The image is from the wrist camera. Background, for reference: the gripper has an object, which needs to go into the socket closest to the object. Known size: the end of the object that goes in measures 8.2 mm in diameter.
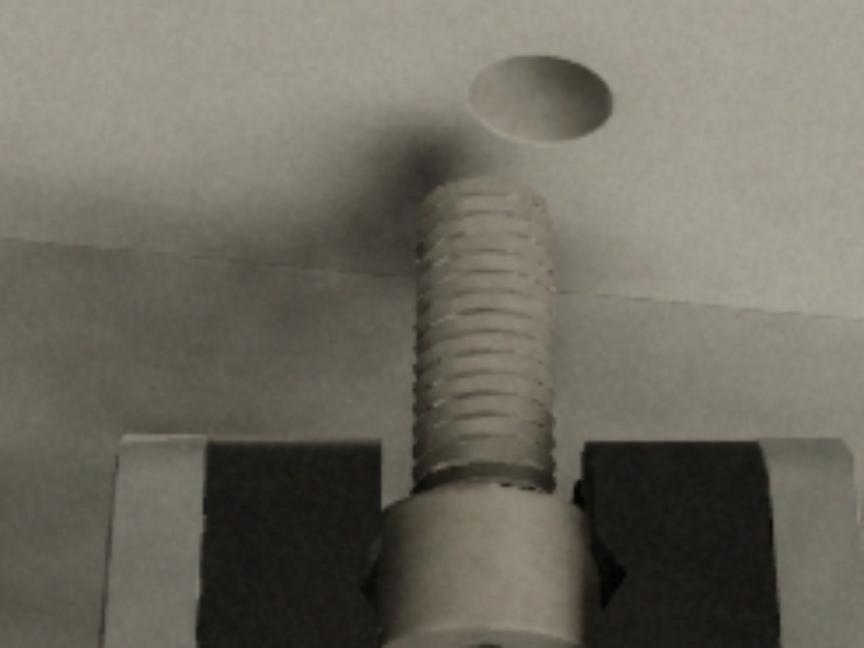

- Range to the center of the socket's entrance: 14.6 cm
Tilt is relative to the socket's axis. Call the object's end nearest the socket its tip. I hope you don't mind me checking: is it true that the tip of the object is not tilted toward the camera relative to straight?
No
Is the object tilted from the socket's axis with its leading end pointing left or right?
Left
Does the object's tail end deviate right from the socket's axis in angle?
Yes
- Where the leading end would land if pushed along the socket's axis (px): [494, 100]
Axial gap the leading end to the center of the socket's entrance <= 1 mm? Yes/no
No
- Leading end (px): [484, 211]
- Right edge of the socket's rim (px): [611, 108]
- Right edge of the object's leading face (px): [552, 212]
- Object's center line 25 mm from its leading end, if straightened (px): [450, 593]
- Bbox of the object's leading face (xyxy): [416, 176, 552, 243]
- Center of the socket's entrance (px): [540, 102]
